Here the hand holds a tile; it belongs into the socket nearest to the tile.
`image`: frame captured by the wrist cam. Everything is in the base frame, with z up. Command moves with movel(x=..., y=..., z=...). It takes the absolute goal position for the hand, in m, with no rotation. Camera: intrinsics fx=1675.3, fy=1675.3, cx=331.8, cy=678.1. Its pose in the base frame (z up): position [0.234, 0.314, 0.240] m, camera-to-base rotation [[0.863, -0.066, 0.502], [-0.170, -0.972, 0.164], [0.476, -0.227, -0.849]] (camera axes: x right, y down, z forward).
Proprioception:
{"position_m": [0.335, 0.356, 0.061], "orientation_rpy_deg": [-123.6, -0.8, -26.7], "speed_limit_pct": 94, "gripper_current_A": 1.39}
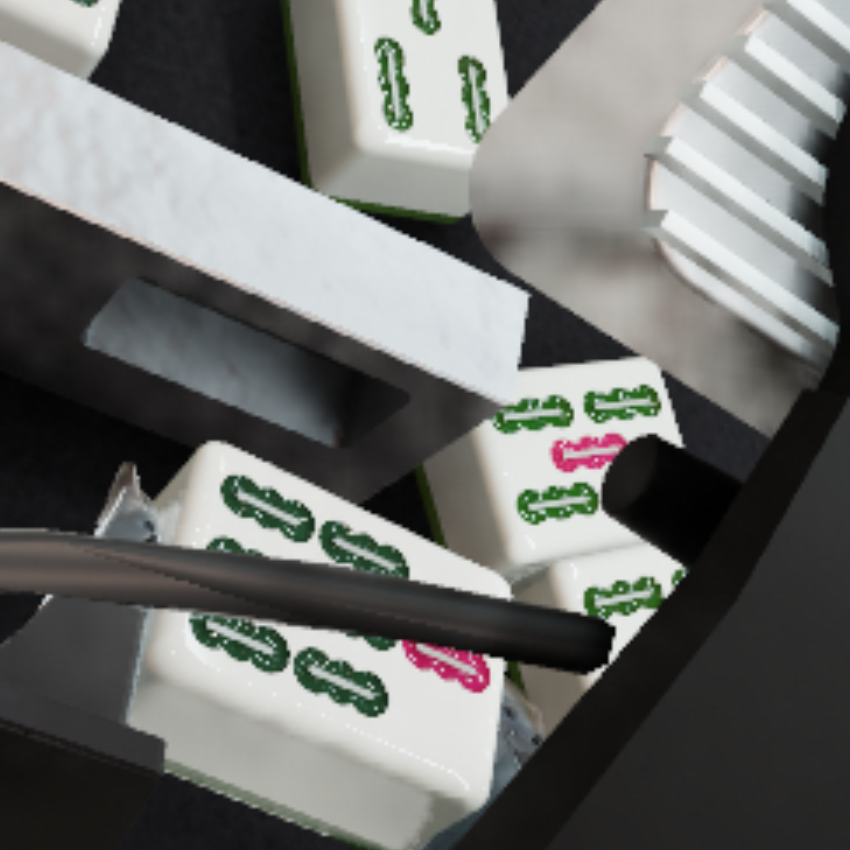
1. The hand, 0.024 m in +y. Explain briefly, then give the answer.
Now at [0.335, 0.356, 0.061]
Move by [0.000, 0.024, 0.000]
x: 0.335 + 0.000 = 0.335
y: 0.356 + 0.024 = 0.380
z: 0.061 + 0.000 = 0.061
=> movel(x=0.335, y=0.380, z=0.061)
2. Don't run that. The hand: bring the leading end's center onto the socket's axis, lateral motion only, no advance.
movel(x=0.331, y=0.358, z=0.031)
